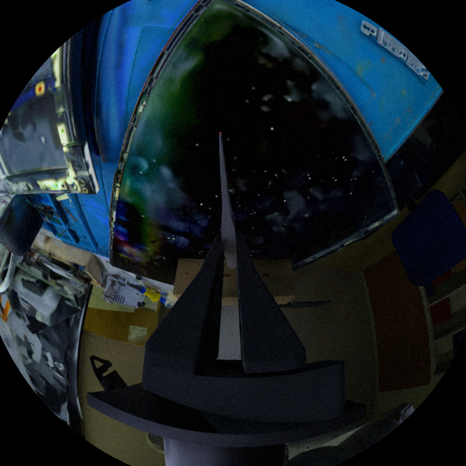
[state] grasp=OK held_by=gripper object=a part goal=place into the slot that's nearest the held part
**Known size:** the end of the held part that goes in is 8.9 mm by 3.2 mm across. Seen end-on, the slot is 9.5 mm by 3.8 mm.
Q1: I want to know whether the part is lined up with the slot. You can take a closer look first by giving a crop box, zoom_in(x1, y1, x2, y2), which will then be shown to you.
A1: zoom_in(180, 240, 280, 340)
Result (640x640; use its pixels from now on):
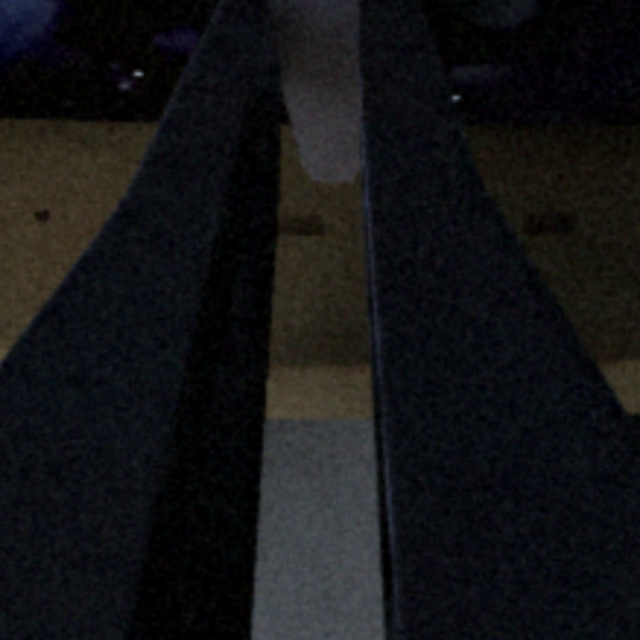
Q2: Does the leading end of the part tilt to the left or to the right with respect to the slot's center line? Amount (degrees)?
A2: Right, 1 degree
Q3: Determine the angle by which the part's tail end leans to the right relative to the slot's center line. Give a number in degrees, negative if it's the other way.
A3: -1
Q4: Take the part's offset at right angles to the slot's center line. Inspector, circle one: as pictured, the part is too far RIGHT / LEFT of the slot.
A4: Right
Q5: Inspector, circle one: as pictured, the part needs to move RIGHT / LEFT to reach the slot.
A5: Left
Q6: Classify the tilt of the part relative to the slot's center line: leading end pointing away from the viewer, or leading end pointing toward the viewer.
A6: Away
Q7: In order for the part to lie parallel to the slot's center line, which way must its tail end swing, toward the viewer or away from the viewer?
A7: Away
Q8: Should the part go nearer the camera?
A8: No
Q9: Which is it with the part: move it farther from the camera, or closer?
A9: Move it farther from the camera, 3 mm.
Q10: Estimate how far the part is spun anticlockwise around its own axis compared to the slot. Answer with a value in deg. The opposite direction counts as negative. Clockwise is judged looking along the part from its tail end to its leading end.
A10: 0
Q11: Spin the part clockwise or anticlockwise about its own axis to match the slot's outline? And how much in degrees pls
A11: 0 degrees
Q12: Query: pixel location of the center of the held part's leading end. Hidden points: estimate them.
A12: [333, 174]
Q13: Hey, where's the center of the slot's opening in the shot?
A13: [293, 224]
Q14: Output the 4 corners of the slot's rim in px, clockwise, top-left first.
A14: [264, 212], [323, 213], [323, 235], [263, 234]
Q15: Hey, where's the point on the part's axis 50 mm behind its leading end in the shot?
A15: [317, 12]
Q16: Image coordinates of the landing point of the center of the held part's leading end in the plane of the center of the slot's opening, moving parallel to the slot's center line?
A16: [336, 237]
